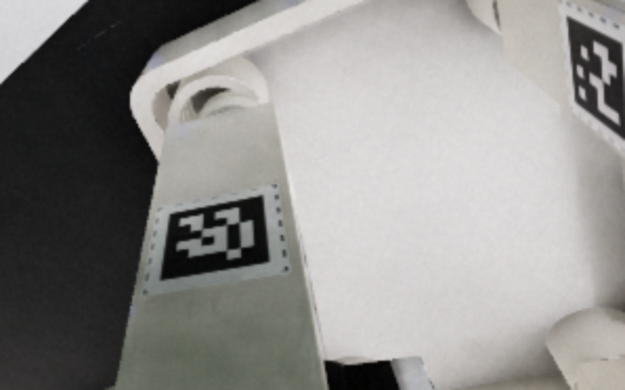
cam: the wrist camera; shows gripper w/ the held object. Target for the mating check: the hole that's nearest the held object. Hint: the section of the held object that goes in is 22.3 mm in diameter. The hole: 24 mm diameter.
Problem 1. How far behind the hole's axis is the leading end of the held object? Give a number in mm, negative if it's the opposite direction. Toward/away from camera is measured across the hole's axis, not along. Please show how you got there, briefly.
Leading end at (231, 118), hole at (216, 122)
Gap along the axis ≈ 1.4 mm
Pushed straight in, it lands at (231, 116)
Its miss has a component of 8.1 px toward the viewer
Scale that way ≈ 2.82 px/mm
Offset = 8.1 / 2.82 = 2.9 mm
=> -2.9
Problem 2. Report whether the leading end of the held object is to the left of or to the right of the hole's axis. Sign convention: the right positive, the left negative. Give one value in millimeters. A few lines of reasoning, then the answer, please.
Leading end at (231, 118), hole at (216, 122)
Gap along the axis ≈ 1.4 mm
Pushed straight in, it lands at (231, 116)
Its miss has a component of 13.2 px to the right
Scale that way ≈ 3.07 px/mm
Offset = 13.2 / 3.07 = 4.3 mm
=> 4.3
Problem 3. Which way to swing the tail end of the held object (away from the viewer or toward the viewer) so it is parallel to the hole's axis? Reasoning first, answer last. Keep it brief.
Leading end at (231, 118)
50 mm back along its center line: (232, 211)
If it were straight, that would be at (217, 200)
The difference has a component of 8.6 px away from the viewer
At about 3.44 px/mm, that's 8.6 / 3.44 = 2.5 mm
Its tail end leans asin(2.5 / 50) = 3° that way, so its leading end points toward the viewer
=> Toward
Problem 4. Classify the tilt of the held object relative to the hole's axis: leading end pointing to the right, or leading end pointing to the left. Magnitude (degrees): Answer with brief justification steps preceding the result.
Leading end at (231, 118)
50 mm back along its center line: (232, 211)
If it were straight, that would be at (217, 200)
The difference has a component of 17.1 px to the right
At about 4.12 px/mm, that's 17.1 / 4.12 = 4.2 mm
Its tail end leans asin(4.2 / 50) = 5° that way, so its leading end points to the left
=> 5° left
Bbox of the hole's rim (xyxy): [180, 87, 253, 155]
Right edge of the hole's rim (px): (253, 129)
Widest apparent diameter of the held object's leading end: 63 px
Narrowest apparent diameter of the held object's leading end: 56 px
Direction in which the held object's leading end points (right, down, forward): [0.08, -0.56, 0.82]
